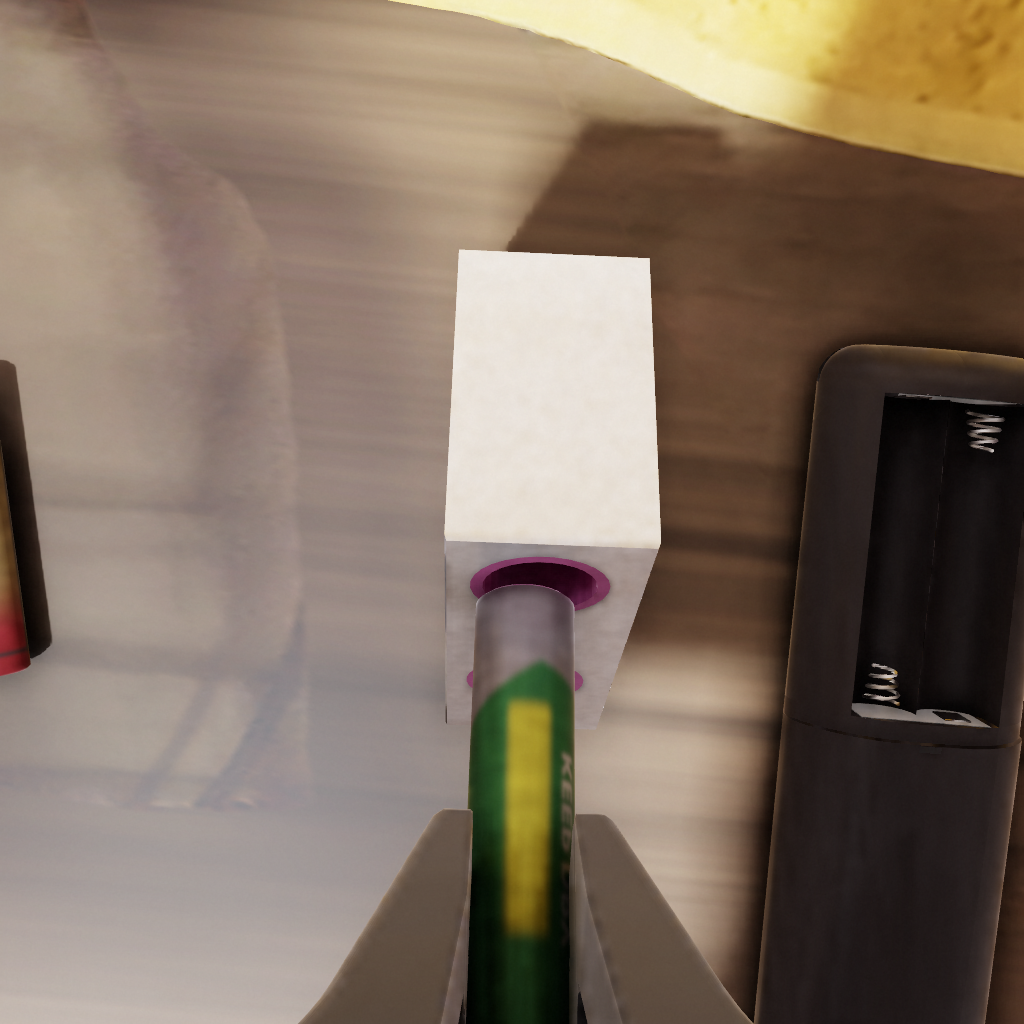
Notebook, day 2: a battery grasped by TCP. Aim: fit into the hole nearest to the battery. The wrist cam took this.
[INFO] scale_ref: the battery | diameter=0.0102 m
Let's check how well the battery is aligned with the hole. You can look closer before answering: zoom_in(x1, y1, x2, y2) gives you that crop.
zoom_in(260, 450, 780, 970)
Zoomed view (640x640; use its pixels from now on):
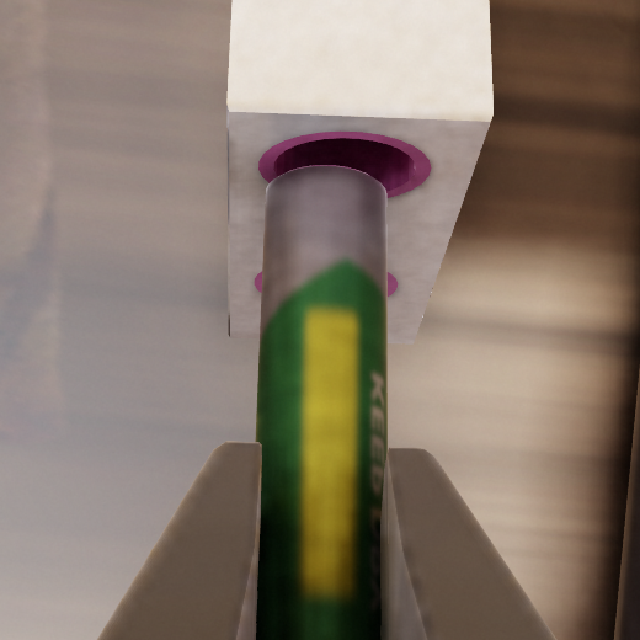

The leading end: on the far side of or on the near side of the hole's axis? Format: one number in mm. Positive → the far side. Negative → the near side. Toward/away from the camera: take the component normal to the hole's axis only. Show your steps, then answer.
Leading end at (326, 187), hole at (344, 168)
Gap along the axis ≈ 0.8 mm
Pushed straight in, it lands at (326, 179)
Its miss has a component of 11.1 px to the far side
Scale that way ≈ 4.83 px/mm
Offset = 11.1 / 4.83 = 2.3 mm
So: +2.3

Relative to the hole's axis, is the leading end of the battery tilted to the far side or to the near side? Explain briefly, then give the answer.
If it were straight, the battery would be seen about 66° from end-on
It's seen about 64° from end-on
Its tail end leans 66 - 64 = 2° to the near side, so its leading end points to the far side
So: Far side
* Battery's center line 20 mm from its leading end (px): (321, 418)
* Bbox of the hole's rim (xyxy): [273, 138, 415, 196]
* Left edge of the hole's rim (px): (273, 167)
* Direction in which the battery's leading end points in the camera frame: [0.02, -0.87, 0.50]
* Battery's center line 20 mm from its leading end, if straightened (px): (322, 421)
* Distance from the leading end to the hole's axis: 2.8 mm
